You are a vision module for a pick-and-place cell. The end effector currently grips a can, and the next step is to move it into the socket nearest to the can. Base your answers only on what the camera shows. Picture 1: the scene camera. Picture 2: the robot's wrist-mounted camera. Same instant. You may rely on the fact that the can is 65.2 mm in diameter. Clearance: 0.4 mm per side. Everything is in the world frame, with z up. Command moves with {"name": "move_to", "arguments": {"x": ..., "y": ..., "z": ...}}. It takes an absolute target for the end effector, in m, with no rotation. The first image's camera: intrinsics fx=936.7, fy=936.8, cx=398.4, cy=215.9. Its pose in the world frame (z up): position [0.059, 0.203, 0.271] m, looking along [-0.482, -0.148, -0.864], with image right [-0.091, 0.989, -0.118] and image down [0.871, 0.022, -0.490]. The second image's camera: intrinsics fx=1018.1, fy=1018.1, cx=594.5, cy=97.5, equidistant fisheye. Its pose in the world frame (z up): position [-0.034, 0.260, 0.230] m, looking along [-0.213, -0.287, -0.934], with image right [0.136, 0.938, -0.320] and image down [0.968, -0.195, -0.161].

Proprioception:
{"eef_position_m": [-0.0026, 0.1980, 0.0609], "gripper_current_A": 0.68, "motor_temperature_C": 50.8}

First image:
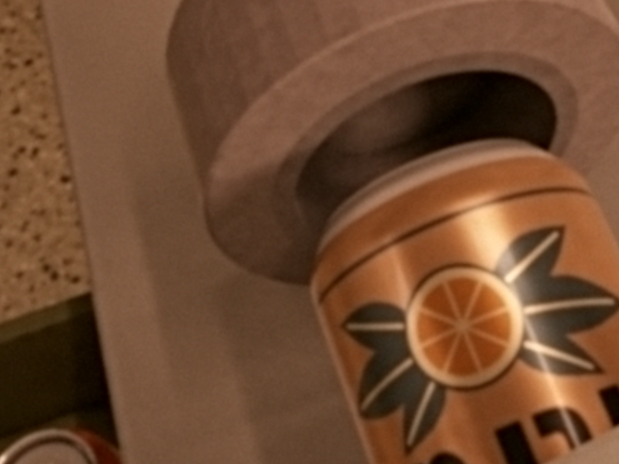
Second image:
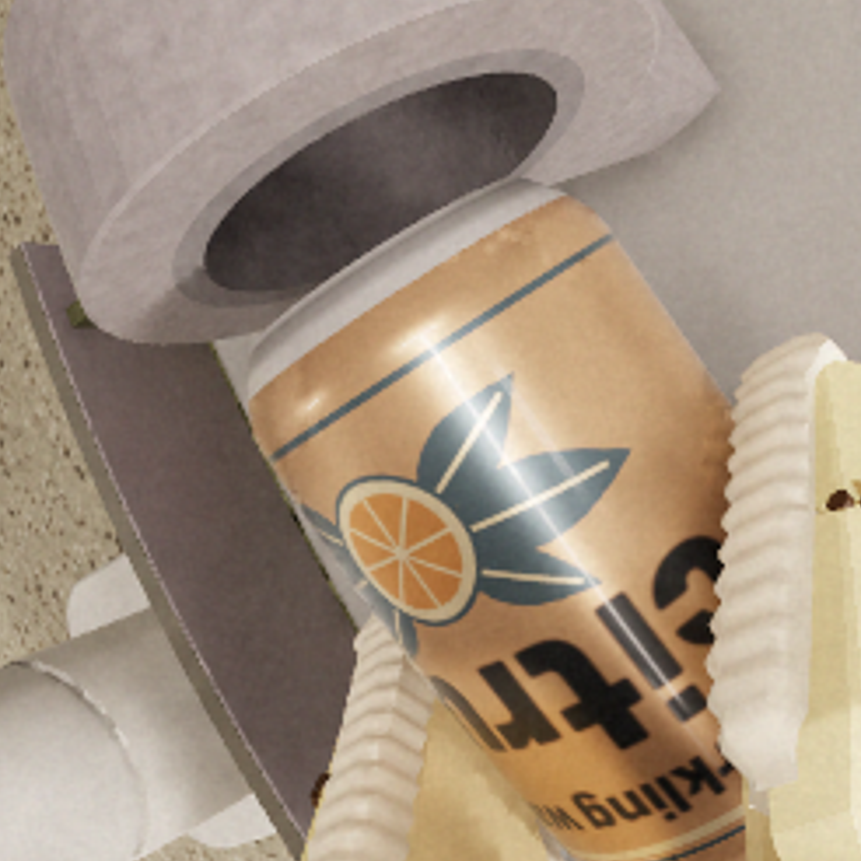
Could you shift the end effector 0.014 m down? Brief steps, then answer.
Now at [-0.0026, 0.1980, 0.0609]
Move by [0.0000, 0.0000, -0.0140]
x: -0.0026 + 0.0000 = -0.0026
y: 0.1980 + 0.0000 = 0.1980
z: 0.0609 - 0.0140 = 0.0469
Final answer: {"name": "move_to", "arguments": {"x": -0.0026, "y": 0.1980, "z": 0.0469}}
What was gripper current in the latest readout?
0.68 A
